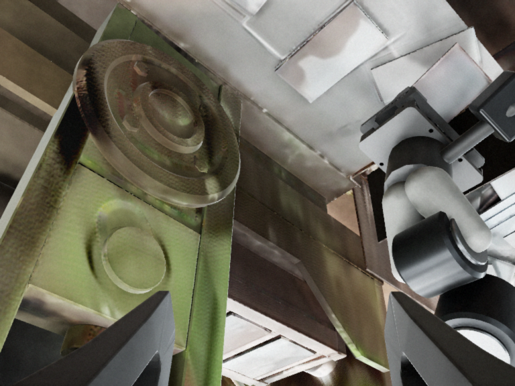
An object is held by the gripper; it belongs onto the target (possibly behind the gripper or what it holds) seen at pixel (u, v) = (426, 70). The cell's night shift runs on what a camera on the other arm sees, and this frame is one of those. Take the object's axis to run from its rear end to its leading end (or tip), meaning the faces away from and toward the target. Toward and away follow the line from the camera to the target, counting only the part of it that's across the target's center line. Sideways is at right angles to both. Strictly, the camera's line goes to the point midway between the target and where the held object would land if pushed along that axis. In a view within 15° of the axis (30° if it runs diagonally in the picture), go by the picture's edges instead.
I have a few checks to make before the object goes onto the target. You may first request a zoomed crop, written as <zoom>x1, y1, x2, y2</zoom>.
<zoom>295, 0, 515, 220</zoom>
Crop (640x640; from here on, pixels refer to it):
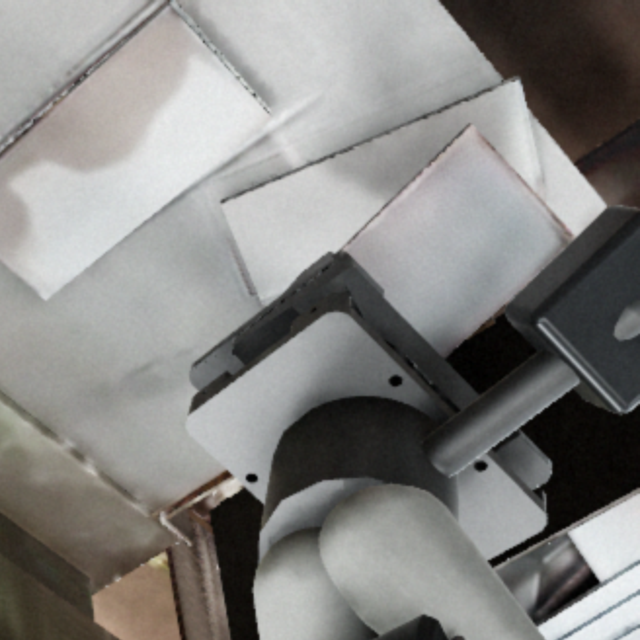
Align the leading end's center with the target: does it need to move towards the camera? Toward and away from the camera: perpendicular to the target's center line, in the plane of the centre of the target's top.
yes
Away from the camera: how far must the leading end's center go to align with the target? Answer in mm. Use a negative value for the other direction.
-3
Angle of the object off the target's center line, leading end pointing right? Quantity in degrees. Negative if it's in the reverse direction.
-11
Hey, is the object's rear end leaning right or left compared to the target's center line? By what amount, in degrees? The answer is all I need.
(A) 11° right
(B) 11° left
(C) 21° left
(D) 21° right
A
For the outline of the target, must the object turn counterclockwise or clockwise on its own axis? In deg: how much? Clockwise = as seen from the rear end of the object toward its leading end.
21° clockwise
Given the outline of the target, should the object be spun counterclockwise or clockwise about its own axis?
clockwise
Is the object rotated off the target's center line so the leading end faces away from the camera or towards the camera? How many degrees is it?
18° away
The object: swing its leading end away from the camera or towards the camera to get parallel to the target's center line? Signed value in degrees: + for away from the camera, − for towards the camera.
-18
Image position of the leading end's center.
(398, 297)
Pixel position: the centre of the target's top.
(383, 205)
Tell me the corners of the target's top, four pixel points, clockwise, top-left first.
(219, 203), (520, 77), (548, 206), (265, 314)
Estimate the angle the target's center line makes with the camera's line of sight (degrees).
36
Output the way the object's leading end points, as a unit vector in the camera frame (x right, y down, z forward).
[0.02, -0.44, 0.90]
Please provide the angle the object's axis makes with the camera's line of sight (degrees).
24
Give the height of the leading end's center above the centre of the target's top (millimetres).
52
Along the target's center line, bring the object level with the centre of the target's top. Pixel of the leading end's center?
(368, 219)
